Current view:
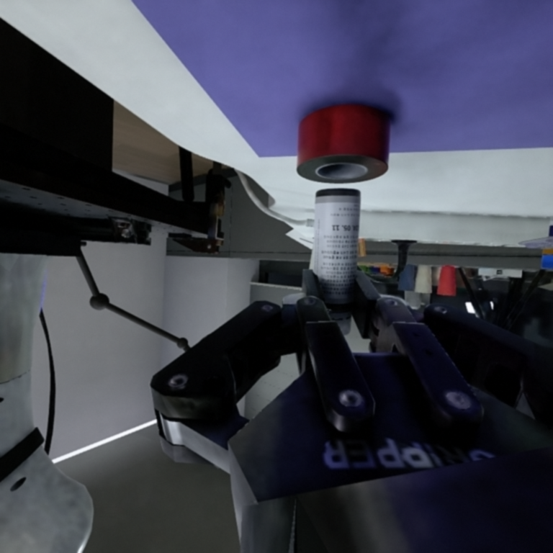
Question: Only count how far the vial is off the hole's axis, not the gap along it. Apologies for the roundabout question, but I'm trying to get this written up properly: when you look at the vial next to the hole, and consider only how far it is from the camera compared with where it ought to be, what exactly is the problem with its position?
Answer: It's too close to the camera
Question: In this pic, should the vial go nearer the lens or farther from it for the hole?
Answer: Farther
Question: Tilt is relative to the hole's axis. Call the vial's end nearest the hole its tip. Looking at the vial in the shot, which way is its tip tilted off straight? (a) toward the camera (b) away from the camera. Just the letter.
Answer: a
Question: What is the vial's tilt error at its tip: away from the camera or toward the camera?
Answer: The tip is off by 8° toward the camera.
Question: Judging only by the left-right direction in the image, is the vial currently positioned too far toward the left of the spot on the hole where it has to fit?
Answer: Yes
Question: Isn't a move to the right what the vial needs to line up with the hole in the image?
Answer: Yes
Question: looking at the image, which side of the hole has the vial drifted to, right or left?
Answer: left
